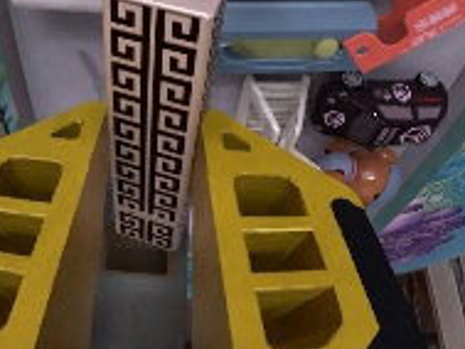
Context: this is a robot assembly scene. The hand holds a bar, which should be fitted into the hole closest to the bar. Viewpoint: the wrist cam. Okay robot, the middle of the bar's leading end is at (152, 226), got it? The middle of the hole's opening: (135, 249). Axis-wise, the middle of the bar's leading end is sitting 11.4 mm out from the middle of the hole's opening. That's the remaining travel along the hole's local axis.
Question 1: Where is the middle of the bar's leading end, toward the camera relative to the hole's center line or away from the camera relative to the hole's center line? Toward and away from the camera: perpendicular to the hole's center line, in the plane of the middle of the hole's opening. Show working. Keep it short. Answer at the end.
Leading end at (152, 226), hole at (135, 249)
Gap along the axis ≈ 11.4 mm
Pushed straight in, it lands at (151, 240)
Its miss has a component of 9.9 px away from the camera
Scale that way ≈ 2.96 px/mm
Offset = 9.9 / 2.96 = 3.3 mm
Answer: Away

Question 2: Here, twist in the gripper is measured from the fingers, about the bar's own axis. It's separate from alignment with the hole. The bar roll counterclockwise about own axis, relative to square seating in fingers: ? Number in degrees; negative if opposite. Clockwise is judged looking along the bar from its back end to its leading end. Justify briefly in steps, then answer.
Across its leading end, its midline runs from (122, 216) to (181, 235)
Square in the fingers, that would run from (120, 223) to (183, 228)
So it's rolled about 16° clockwise
Answer: -16

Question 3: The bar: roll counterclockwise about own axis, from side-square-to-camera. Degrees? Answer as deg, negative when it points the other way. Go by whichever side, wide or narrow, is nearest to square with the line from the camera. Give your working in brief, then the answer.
Across its leading end, its midline runs from (122, 216) to (181, 235)
Square to the camera, that would run from (120, 224) to (183, 227)
So it's rolled about 17° clockwise
Answer: -17

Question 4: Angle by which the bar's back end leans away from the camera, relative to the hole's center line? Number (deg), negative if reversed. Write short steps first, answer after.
If it were straight, the bar would be seen about 23° from end-on
It's seen about 28° from end-on
Its back end leans 28 - 23 = 5° away from the camera, so its leading end points toward the camera
Answer: 5

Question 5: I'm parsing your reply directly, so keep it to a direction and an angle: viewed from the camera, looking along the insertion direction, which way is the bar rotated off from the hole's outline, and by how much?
clockwise 15°

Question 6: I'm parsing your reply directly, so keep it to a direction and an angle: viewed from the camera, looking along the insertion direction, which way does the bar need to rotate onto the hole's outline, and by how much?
counterclockwise 15°
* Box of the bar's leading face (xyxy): [114, 200, 188, 253]
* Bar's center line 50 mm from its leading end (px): (158, 110)
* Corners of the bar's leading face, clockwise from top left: (130, 200), (188, 217), (175, 253), (114, 234)
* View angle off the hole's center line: 20°
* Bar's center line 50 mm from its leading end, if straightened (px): (157, 128)
